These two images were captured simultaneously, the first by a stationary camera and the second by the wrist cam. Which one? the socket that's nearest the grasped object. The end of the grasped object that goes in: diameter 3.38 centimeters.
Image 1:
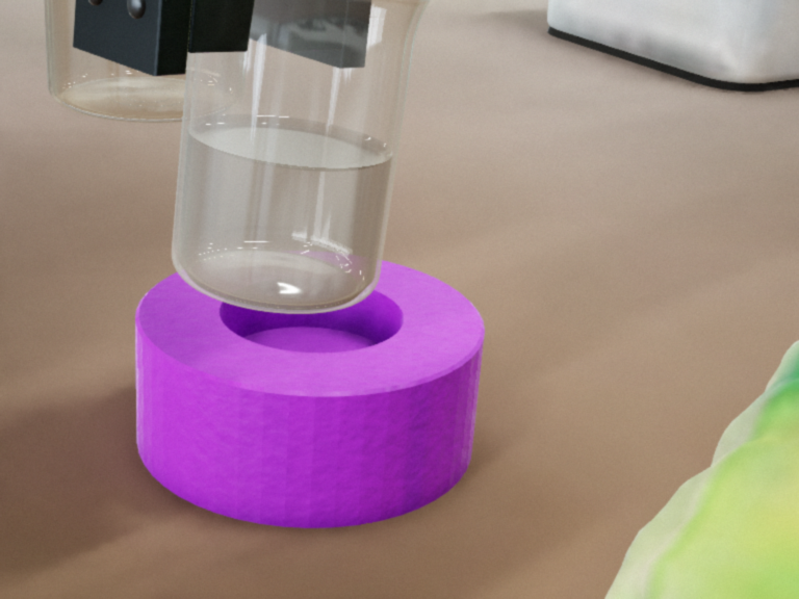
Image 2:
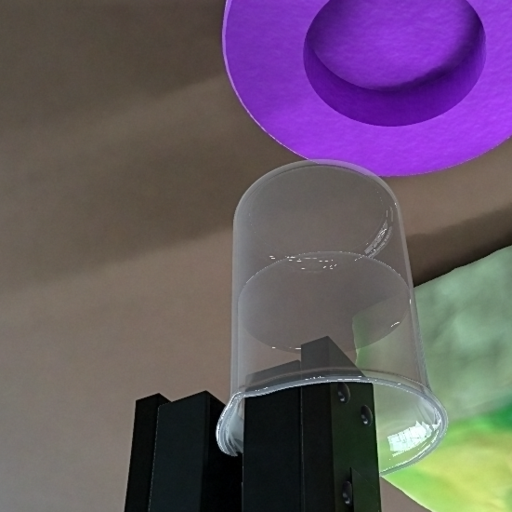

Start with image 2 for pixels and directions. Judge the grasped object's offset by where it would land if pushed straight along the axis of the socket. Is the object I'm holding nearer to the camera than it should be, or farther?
It's farther than it should be.
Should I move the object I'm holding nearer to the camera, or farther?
I should move it nearer.
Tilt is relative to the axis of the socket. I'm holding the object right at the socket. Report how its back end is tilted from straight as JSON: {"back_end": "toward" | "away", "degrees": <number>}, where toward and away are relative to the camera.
{"back_end": "toward", "degrees": 2}
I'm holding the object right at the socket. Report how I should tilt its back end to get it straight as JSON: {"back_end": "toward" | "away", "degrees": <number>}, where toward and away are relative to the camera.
{"back_end": "away", "degrees": 2}
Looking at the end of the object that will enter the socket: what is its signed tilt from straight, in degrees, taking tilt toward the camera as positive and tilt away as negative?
-2°
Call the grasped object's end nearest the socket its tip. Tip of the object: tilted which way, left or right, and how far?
5° to the left
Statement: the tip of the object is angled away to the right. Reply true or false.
false
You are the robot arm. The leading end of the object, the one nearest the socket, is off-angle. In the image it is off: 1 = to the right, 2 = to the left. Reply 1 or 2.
2
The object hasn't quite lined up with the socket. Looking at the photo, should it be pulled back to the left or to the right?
It should be pulled back to the right.
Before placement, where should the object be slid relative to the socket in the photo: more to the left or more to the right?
It should be slid more to the right.
